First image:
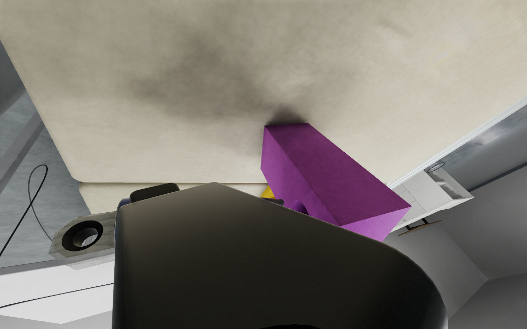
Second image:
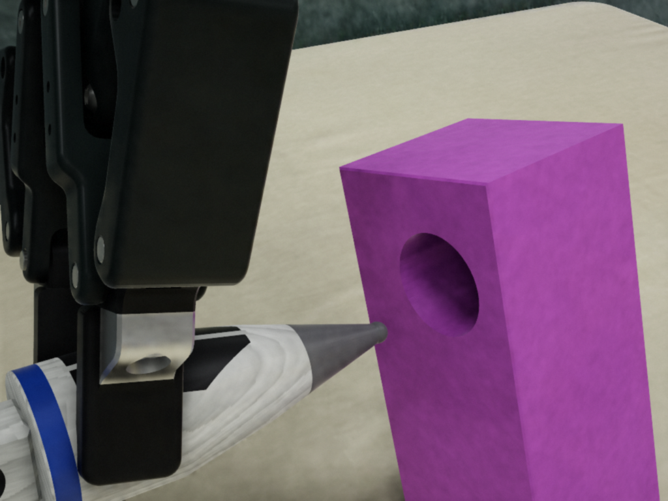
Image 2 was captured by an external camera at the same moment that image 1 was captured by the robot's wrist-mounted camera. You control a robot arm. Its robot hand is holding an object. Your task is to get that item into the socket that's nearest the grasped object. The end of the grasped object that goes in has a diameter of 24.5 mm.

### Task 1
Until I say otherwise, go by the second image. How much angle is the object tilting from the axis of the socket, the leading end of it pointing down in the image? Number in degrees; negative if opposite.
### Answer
+8

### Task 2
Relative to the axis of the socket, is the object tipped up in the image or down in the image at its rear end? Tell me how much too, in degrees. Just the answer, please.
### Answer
8° up

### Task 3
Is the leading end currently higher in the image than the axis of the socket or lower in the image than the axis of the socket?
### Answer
lower

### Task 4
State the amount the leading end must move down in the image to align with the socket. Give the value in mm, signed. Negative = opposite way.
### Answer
-4.2

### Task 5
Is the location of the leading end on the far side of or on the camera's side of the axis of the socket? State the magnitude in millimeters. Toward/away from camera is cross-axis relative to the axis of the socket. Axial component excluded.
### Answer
14.8 mm to the far side

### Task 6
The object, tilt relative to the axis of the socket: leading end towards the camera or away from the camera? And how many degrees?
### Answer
4° towards

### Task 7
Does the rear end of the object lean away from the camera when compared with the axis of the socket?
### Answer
yes
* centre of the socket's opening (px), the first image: (300, 219)
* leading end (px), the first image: (283, 202)
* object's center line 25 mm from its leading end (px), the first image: (253, 208)
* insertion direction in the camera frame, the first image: [0.95, -0.12, 0.30]
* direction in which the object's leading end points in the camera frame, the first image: [0.90, -0.07, 0.44]
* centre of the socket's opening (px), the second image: (437, 285)
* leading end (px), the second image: (385, 329)
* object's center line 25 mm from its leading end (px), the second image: (306, 356)
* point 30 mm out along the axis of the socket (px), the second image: (352, 328)
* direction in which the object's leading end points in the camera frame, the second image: [0.85, -0.24, 0.47]
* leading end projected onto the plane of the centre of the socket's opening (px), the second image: (416, 313)
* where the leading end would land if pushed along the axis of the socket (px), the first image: (297, 199)

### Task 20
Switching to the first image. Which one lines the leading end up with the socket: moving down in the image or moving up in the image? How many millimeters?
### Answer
15.1 mm down
